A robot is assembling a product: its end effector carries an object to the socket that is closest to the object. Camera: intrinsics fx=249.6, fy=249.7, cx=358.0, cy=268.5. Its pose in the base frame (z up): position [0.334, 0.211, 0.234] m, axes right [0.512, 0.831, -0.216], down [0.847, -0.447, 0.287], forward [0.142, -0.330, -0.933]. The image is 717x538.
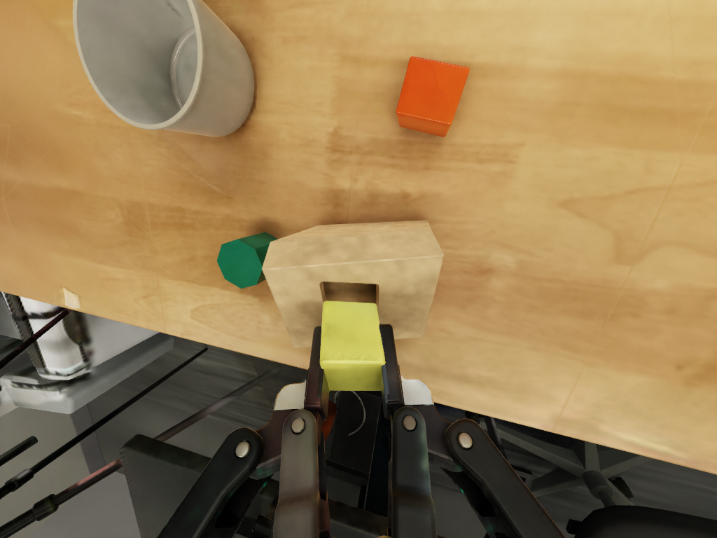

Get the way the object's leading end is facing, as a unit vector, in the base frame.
[-0.49, 0.00, -0.87]

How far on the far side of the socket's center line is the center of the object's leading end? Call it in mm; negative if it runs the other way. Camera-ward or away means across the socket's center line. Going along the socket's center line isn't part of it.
3.4

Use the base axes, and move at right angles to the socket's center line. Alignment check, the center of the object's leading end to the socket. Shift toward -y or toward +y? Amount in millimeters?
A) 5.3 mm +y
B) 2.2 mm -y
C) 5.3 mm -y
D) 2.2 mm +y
D

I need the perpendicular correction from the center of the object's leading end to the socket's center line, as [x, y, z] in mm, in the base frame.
[-2.3, 2.2, 1.3]

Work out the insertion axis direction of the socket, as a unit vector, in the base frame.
[-0.50, 0.00, -0.86]

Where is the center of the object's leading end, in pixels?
(351, 318)

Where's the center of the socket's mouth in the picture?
(351, 302)

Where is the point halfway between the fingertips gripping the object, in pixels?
(353, 334)

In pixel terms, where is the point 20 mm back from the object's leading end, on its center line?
(353, 350)

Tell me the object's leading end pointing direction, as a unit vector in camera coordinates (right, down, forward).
[-0.06, -0.67, 0.74]

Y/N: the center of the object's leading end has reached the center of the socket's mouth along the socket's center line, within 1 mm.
No

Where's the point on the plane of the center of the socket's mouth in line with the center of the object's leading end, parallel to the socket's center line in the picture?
(350, 306)
